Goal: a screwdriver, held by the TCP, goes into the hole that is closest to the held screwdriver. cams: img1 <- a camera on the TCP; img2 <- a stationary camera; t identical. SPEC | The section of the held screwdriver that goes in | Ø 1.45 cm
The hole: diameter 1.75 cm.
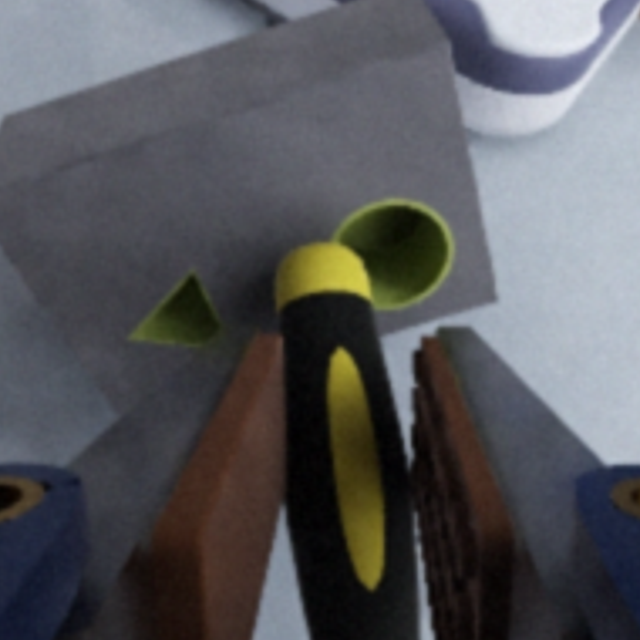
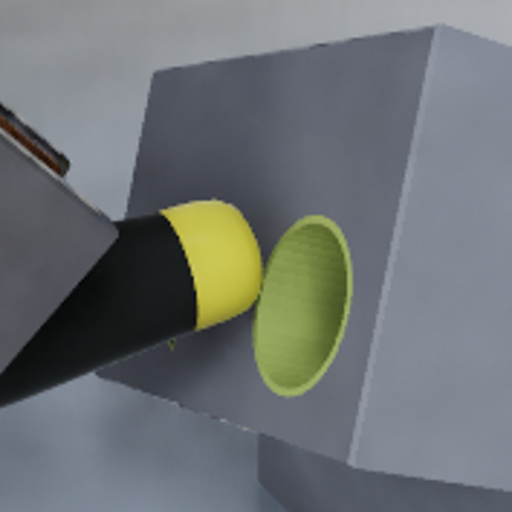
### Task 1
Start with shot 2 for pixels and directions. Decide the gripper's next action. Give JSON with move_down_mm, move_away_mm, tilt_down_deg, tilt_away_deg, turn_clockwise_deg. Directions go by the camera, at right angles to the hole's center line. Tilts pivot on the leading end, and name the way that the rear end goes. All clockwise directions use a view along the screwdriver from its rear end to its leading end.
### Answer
{"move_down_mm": 4.8, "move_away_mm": -10.2, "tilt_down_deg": -27, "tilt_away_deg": -6, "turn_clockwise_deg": 0}
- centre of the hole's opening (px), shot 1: (390, 257)
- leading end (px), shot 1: (318, 255)
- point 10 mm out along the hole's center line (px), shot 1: (402, 295)
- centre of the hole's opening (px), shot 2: (299, 305)
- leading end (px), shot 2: (250, 249)
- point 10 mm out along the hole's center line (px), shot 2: (216, 288)
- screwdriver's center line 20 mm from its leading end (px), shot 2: (81, 300)
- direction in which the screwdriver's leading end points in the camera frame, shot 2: [0.92, -0.29, 0.27]
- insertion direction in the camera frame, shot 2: [0.89, 0.16, 0.44]
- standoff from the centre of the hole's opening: 1.7 mm
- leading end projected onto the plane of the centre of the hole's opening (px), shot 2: (263, 252)
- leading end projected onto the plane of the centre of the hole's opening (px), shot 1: (316, 249)

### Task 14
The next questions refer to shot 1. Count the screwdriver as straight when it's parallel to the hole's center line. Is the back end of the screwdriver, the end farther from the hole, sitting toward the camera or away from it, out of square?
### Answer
Away from it

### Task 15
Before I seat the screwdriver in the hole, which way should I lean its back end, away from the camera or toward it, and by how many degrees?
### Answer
Toward the camera, by 28 degrees.
